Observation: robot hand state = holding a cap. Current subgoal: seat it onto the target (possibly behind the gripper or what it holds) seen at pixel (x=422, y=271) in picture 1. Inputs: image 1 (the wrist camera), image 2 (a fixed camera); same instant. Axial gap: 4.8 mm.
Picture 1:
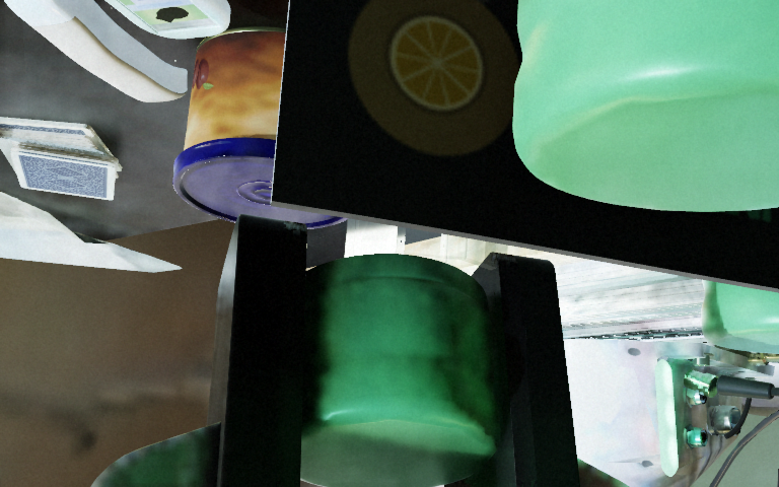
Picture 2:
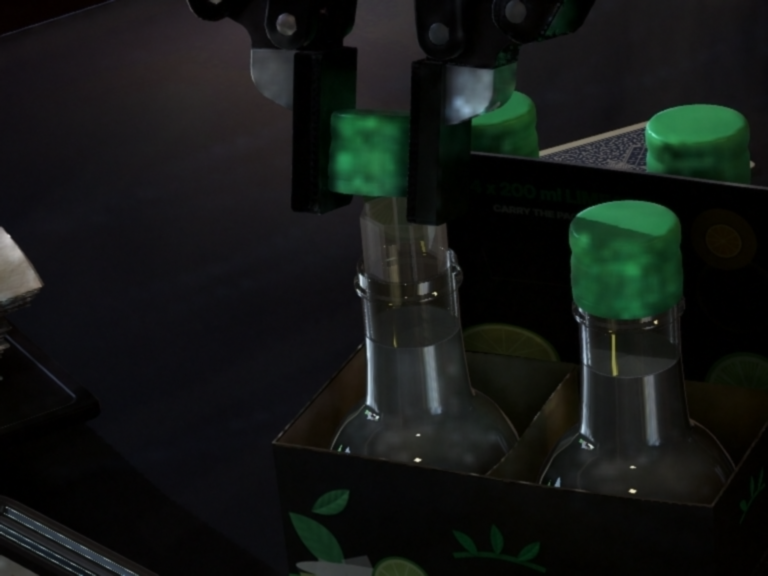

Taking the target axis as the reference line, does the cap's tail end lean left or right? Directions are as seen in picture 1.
Right
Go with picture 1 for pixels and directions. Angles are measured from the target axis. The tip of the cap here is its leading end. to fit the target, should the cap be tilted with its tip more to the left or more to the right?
right
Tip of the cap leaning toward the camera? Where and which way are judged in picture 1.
No
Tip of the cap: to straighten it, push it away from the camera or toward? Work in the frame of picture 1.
Toward
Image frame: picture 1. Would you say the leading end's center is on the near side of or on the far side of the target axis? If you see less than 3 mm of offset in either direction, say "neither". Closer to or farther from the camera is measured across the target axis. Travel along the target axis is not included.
neither
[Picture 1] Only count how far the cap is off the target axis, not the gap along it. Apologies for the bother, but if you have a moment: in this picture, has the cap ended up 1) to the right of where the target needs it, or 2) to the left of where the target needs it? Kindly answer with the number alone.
2
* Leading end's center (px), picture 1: [382, 308]
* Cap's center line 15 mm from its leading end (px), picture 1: [384, 427]
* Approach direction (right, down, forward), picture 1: [0.07, -0.97, 0.23]
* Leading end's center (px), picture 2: [381, 191]
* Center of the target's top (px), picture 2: [402, 209]
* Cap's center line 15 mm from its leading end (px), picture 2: [384, 128]
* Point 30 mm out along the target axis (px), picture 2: [391, 91]
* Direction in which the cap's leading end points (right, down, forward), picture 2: [-0.04, 0.99, 0.13]
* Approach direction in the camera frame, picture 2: [0.08, 0.89, 0.45]
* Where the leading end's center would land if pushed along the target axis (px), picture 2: [383, 210]
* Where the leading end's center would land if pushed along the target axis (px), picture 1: [385, 268]
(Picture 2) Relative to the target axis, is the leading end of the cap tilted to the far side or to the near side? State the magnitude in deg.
Near side, 19°
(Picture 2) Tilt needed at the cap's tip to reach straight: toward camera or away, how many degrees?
Away, 19°
